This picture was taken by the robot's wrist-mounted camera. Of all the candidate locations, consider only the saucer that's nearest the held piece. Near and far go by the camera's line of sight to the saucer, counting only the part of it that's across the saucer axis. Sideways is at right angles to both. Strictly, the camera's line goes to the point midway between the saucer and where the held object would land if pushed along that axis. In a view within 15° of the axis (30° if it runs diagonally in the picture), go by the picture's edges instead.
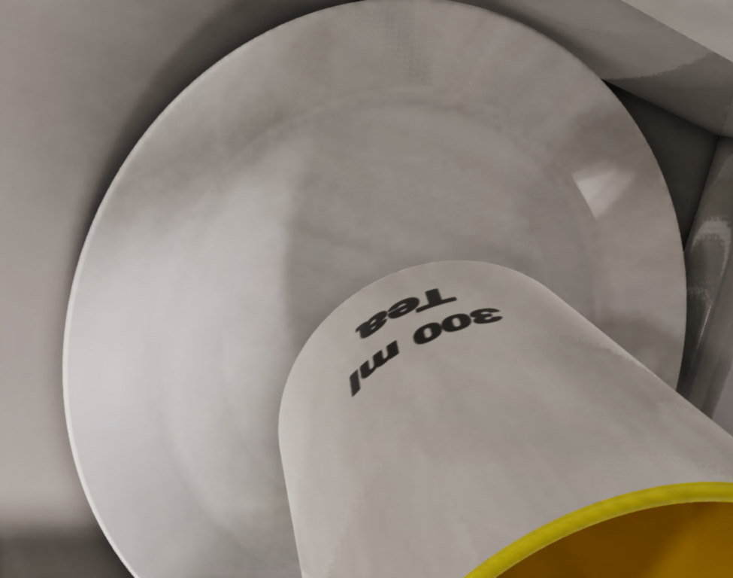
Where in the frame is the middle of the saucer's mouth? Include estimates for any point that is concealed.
(428, 352)

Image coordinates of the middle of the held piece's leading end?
(440, 412)

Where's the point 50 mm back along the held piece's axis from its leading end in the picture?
(515, 539)

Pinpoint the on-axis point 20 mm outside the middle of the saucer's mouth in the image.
(464, 369)

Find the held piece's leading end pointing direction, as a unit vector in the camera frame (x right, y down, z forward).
[-0.22, -0.34, 0.92]

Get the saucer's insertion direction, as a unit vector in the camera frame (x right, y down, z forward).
[-0.41, -0.16, 0.90]

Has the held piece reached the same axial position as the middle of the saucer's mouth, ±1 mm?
No

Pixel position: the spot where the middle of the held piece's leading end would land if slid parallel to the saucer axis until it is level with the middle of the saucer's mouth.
(395, 384)

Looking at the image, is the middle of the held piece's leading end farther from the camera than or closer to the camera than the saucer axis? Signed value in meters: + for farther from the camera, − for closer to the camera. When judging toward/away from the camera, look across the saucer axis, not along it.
-0.004

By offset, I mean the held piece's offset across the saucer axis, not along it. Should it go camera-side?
No.

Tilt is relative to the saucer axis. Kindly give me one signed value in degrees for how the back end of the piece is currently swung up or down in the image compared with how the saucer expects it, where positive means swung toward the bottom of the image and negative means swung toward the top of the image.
+14°

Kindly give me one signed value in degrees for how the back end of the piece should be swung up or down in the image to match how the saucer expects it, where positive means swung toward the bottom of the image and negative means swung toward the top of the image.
-14°

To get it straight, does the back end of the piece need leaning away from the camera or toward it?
Away from the camera

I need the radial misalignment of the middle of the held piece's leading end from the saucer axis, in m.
0.013 m
